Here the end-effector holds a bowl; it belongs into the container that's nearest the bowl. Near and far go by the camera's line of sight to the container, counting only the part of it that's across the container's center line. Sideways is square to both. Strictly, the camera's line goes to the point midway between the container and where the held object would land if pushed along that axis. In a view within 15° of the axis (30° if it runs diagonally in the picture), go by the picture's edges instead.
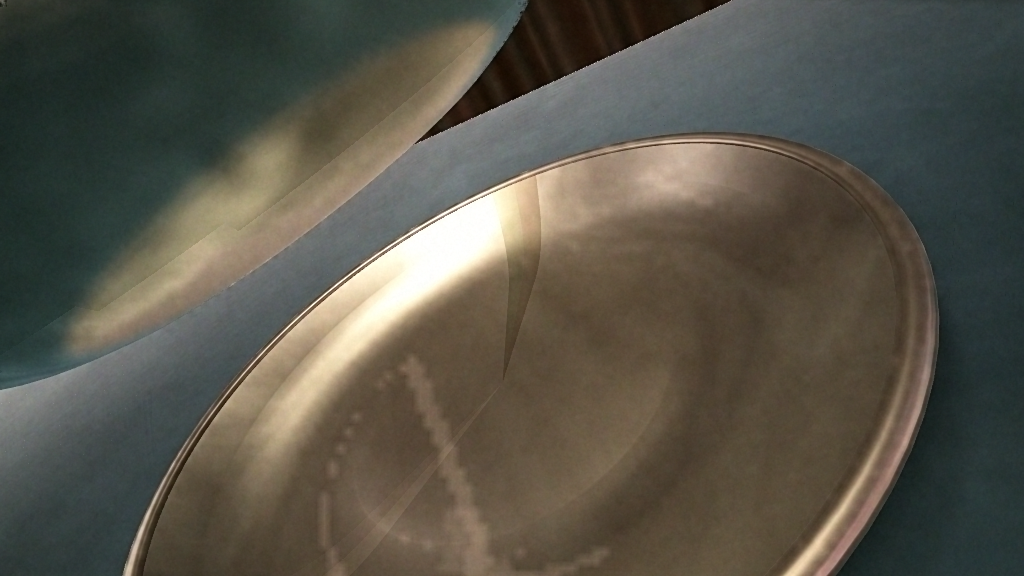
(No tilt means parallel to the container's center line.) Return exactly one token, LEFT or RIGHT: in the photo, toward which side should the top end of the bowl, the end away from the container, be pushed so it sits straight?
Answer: RIGHT

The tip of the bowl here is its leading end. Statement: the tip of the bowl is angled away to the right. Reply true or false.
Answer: true

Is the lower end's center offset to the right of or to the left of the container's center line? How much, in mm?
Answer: Left, 8.8 mm

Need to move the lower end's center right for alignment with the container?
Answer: Yes

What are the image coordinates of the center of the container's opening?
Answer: (467, 328)

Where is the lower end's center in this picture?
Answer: (296, 175)

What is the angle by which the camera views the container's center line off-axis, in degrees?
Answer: 61°

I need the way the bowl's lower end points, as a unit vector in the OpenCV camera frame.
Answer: [0.51, 0.71, 0.48]

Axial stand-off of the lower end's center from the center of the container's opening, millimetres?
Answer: 36.9 mm

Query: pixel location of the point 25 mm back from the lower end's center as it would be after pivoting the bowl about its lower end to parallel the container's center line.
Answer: (179, 13)

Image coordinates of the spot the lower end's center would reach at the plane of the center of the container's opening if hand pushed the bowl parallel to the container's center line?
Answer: (421, 349)
